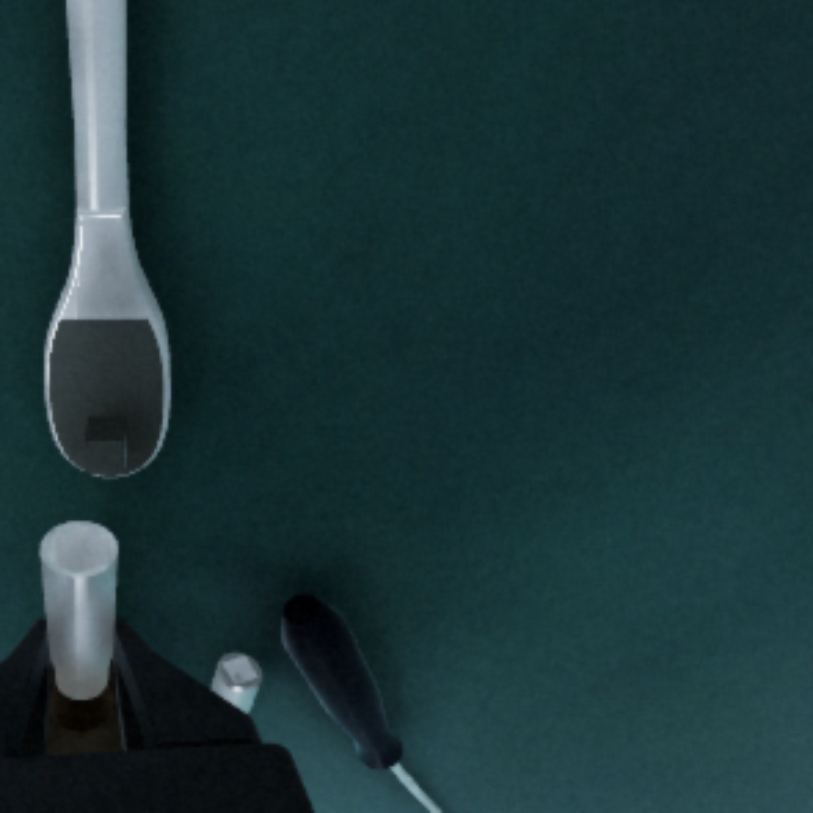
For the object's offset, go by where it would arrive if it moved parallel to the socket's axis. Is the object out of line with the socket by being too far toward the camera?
No
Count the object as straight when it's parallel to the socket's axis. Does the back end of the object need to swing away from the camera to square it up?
Yes
